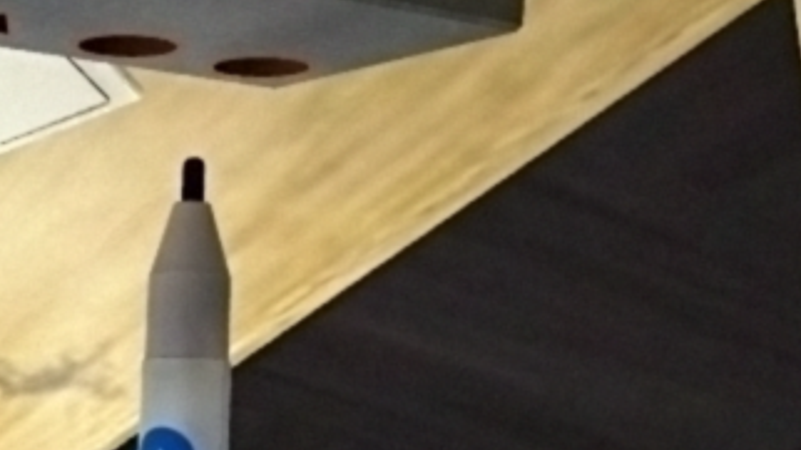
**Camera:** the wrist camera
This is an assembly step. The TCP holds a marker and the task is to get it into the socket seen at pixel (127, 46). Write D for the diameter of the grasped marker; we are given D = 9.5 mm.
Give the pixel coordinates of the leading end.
(194, 157)
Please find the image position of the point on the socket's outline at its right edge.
(177, 47)
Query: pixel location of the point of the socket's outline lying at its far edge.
(128, 56)
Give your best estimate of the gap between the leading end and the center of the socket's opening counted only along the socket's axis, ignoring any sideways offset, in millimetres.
12 mm
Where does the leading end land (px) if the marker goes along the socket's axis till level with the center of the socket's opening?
(200, 47)
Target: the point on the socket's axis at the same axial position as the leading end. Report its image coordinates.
(121, 155)
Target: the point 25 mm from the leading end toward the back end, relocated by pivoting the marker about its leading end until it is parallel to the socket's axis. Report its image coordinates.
(181, 389)
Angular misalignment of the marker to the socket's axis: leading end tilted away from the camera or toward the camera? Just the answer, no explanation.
Away
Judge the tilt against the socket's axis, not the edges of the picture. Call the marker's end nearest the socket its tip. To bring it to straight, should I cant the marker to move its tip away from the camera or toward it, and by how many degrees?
Tip toward the camera, 5°
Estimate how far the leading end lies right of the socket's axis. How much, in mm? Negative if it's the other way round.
8
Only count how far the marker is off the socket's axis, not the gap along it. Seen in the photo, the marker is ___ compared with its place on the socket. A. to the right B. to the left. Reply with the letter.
A
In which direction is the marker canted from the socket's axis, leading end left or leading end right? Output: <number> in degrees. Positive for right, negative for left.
-1
